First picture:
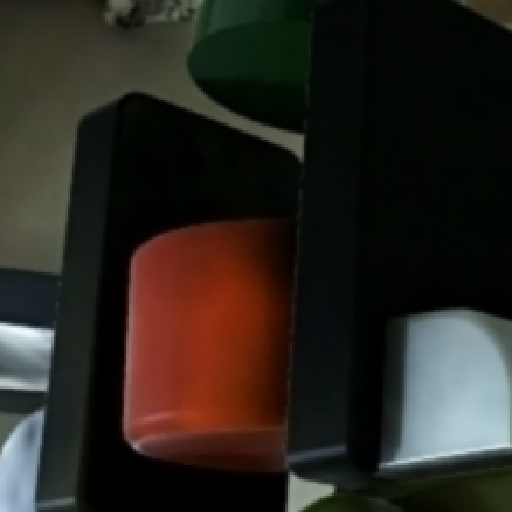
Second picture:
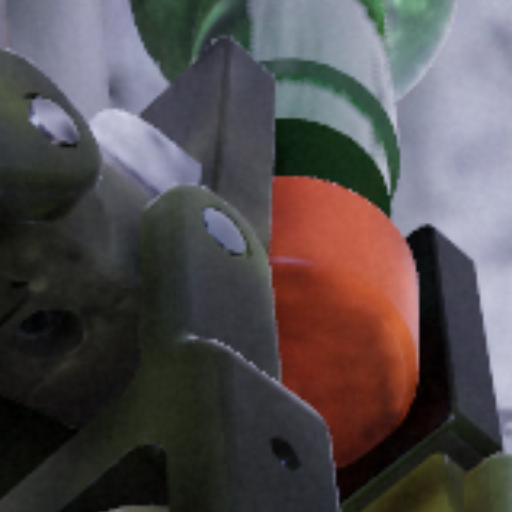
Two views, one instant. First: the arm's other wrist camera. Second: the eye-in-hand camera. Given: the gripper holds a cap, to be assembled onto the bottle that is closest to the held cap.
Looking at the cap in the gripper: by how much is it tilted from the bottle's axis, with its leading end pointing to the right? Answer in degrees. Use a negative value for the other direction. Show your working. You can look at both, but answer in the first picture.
Leading end at (291, 265)
10 mm back along its center line: (289, 386)
If it were straight, that would be at (273, 384)
The difference has a component of 16.5 px to the right
At about 12.66 px/mm, that's 16.5 / 12.66 = 1.3 mm
Its back end leans asin(1.3 / 10) = 7° that way, so its leading end points to the left
So: -7
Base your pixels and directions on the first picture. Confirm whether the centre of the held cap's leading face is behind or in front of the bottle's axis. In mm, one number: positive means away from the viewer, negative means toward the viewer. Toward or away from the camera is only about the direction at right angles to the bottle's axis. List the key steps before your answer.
The first picture: leading end at (291, 265), bottle at (319, 85)
The second picture: leading end at (287, 285), bottle at (285, 216)
Let g be the gap along the axis, d the offset away from the first picture's camera, and s the offset to the right in the first picture
s ≈ 0.1 mm
In the first picture it looks 14.7 mm out along the axis: 0.91 g + 0.42 d = 14.7
In the second picture it looks 0.4 mm across the axis (right is positive): -0.99 d - 0.1 s = 0.4
Solving: g = 16.3 mm, d = -0.4 mm
So: -0.4
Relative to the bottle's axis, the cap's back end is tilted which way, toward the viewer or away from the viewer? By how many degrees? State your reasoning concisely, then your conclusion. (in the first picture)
If it were straight, the cap would be seen about 72° from end-on
It's seen about 74° from end-on
Its back end leans 74 - 72 = 2° away from the viewer, so its leading end points toward the viewer
So: 2° away
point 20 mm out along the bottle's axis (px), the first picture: (283, 309)
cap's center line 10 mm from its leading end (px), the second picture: (282, 343)
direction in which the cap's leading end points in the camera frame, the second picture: [0.09, -0.54, 0.84]
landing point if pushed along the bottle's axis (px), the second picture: (289, 217)
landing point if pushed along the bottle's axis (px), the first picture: (320, 84)
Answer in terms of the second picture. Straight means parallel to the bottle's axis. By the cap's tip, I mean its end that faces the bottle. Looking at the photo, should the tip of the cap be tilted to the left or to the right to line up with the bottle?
To the left.
